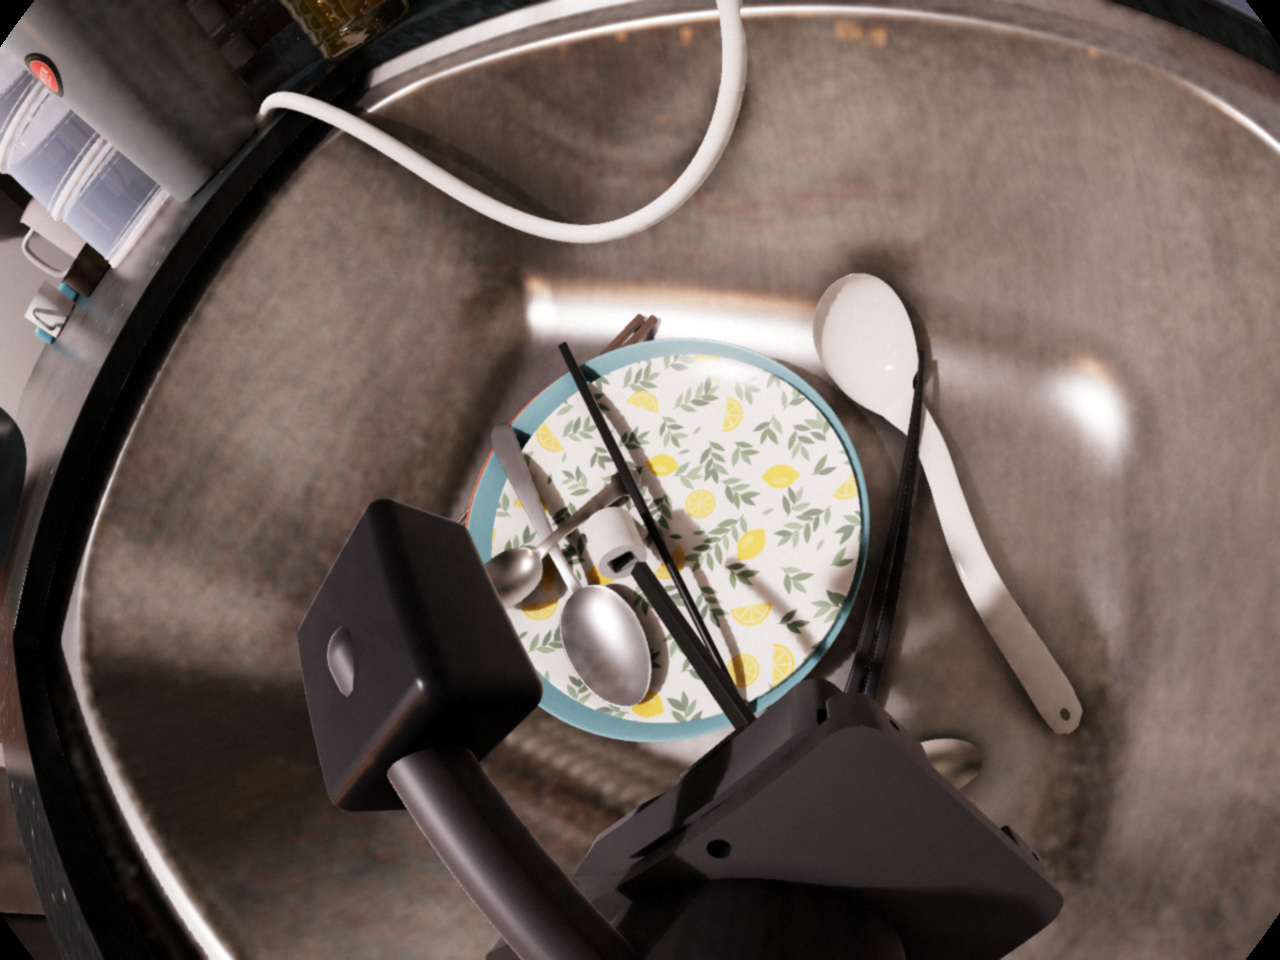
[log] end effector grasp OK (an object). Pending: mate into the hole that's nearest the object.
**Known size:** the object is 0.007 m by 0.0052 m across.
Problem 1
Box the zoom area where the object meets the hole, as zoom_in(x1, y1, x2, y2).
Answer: zoom_in(560, 490, 720, 650)
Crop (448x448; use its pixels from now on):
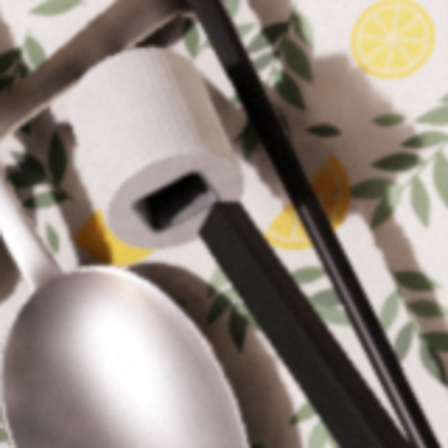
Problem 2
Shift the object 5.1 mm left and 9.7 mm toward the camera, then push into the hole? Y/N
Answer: No. That move goes the wrong way. Swing the object's rear end 8.9 degrees left, pivoting on its leading end. Turn it 39.0 degrees clockwise, as seen from its rear end. Move the object 5.1 mm left and 9.7 mm away from the camera. Then push it straight in.
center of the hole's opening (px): [176, 202]
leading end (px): [217, 216]
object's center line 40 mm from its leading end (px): [352, 413]
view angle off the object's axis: 52.8 degrees
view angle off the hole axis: 51.9 degrees
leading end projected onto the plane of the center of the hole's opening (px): [191, 154]
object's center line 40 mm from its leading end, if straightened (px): [311, 436]
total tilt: 8.9 degrees
